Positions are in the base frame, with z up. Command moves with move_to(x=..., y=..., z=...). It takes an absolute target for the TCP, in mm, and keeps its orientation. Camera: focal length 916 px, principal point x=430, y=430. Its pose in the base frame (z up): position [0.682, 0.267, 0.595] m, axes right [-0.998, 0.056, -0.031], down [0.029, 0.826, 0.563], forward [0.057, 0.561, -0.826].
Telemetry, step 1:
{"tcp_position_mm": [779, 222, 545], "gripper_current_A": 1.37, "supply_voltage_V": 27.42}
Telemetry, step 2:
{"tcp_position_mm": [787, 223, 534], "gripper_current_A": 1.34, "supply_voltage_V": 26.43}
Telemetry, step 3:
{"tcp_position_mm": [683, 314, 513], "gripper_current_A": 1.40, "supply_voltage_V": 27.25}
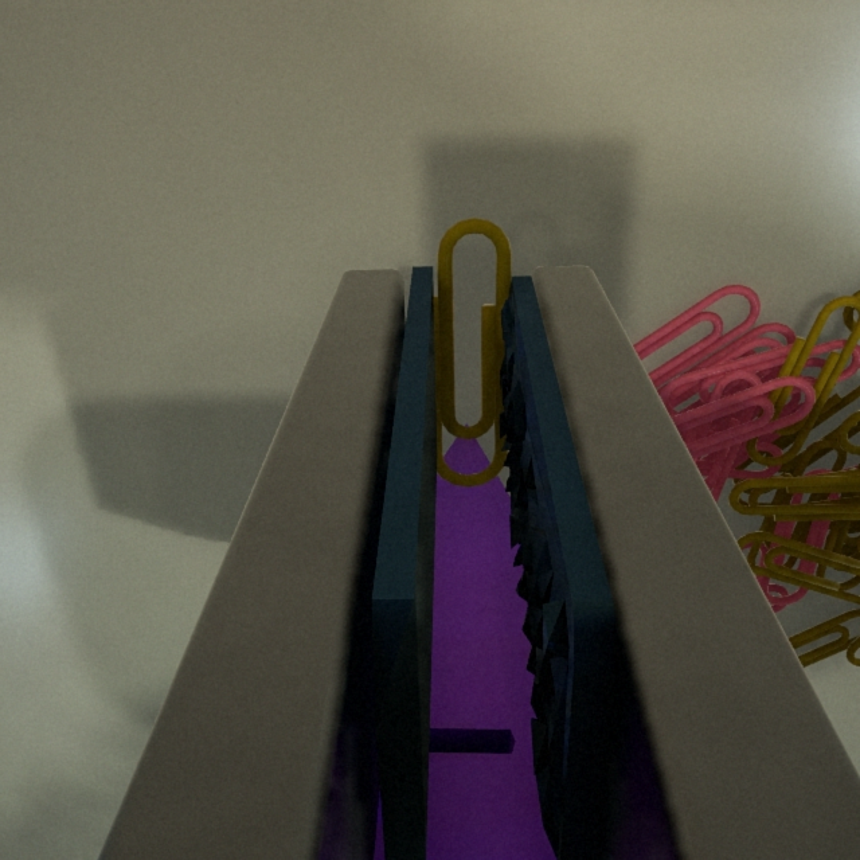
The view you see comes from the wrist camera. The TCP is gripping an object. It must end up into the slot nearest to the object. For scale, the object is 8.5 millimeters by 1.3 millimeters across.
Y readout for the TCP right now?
314
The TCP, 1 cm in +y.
move_to(x=683, y=324, z=513)
